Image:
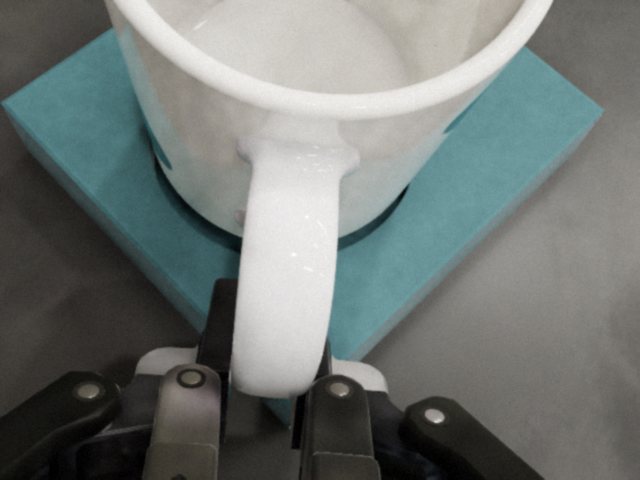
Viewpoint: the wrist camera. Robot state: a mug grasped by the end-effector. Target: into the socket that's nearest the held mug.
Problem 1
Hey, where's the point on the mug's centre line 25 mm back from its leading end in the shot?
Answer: (295, 77)
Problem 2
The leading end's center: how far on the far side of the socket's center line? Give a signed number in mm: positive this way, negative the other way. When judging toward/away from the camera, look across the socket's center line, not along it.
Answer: 0
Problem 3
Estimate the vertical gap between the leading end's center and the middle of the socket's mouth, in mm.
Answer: 13 mm
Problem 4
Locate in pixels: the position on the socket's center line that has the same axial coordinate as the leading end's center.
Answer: (285, 113)
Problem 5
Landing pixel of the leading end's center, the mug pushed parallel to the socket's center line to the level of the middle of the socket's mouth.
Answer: (287, 135)
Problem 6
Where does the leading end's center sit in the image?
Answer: (288, 112)
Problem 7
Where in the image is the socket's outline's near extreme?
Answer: (279, 260)
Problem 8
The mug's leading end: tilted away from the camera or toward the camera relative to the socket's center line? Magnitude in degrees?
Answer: Away, 10°
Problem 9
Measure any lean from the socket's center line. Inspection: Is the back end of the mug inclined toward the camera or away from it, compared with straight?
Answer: The back end is inclined 10° toward the camera.
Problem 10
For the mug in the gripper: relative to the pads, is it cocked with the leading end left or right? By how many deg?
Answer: 0°
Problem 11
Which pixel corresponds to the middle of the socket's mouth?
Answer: (284, 136)
